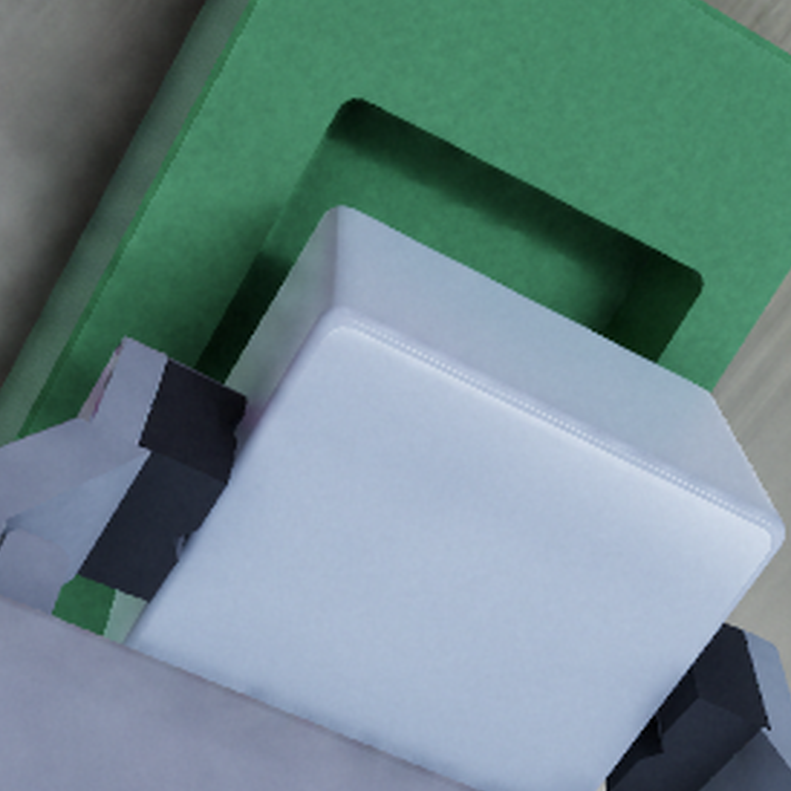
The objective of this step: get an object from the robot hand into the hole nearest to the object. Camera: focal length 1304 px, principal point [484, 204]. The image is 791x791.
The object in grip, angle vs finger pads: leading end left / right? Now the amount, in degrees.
Left, 1°
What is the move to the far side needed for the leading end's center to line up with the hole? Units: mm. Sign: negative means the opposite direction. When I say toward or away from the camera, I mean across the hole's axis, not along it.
-6.7
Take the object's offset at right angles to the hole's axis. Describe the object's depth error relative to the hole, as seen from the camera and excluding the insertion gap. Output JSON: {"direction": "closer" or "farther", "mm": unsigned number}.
{"direction": "farther", "mm": 6.7}
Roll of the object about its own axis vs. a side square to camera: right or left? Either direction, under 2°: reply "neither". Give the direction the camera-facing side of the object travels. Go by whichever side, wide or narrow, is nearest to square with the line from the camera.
Right
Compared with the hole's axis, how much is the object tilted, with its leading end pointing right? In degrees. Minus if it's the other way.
+7
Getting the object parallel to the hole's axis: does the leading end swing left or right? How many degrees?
Left, 7°
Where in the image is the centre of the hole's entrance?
[432, 371]
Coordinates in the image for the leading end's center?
[421, 477]
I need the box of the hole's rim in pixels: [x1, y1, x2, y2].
[136, 90, 710, 606]
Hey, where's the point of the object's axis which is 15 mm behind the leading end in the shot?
[428, 547]
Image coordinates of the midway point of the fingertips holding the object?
[434, 529]
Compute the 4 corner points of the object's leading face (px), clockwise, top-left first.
[333, 196], [720, 396], [495, 713], [121, 558]
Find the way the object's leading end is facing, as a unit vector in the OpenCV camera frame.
[-0.10, -0.35, 0.93]
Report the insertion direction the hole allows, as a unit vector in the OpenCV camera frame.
[-0.23, -0.33, 0.92]
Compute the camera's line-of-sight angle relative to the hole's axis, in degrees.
29°
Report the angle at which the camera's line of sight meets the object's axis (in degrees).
32°
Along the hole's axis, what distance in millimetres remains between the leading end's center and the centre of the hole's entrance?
12.4 mm
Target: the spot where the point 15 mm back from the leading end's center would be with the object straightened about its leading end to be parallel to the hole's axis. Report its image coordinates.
[444, 544]
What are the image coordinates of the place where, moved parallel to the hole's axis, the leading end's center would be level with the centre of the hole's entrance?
[404, 429]
